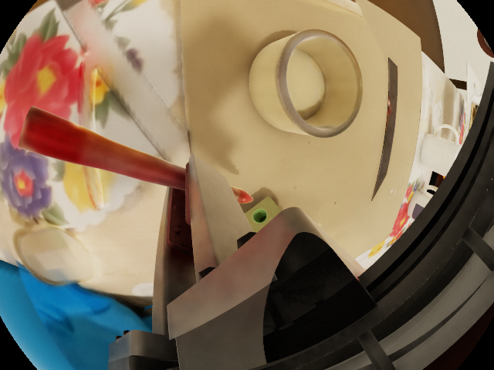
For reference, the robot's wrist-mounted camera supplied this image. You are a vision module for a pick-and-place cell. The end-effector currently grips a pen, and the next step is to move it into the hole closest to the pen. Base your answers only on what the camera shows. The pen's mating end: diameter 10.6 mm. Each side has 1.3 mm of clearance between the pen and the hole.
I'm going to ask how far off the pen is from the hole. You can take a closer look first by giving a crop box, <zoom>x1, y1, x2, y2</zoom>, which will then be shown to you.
<zoom>190, 140, 290, 240</zoom>
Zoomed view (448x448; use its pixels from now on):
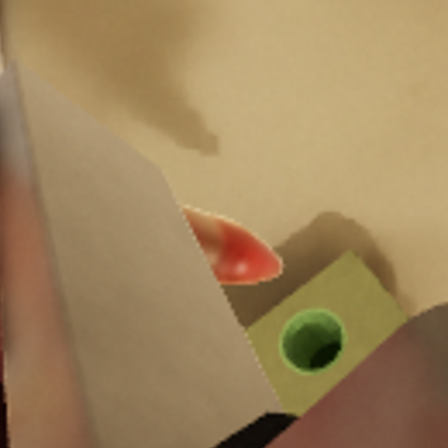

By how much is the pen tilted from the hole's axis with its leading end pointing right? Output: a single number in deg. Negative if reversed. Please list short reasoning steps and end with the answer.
Leading end at (272,266)
20 mm back along its center line: (221,252)
If it were straight, that would be at (233,217)
The difference has a component of 13.9 px left
At about 5.85 px/mm, that's 13.9 / 5.85 = 2.4 mm
Its tail end leans asin(2.4 / 20) = 7° that way, so its leading end points right
Final answer: 7

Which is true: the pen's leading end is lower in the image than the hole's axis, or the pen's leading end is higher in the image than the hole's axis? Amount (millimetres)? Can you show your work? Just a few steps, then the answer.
Leading end at (272,266), hole at (312,341)
Gap along the axis ≈ 32.0 mm
Pushed straight in, it lands at (318,326)
Its miss has a component of 13.8 px toward the top of the picture
Scale that way ≈ 4.4 px/mm
Offset = 13.8 / 4.4 = 3.1 mm
Final answer: 3.1 mm higher

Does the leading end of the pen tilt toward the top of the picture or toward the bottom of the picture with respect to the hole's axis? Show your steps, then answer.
Leading end at (272,266)
20 mm back along its center line: (221,252)
If it were straight, that would be at (233,217)
The difference has a component of 30.0 px toward the bottom of the picture
At about 5.54 px/mm, that's 30.0 / 5.54 = 5.4 mm
Its tail end leans asin(5.4 / 20) = 16° that way, so its leading end points toward the top of the picture
Final answer: Up
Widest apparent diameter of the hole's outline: 63 px
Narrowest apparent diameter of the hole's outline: 56 px
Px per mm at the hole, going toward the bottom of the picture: 4.4
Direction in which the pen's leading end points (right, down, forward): [0.43, 0.19, 0.89]
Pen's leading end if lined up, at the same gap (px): (264,283)
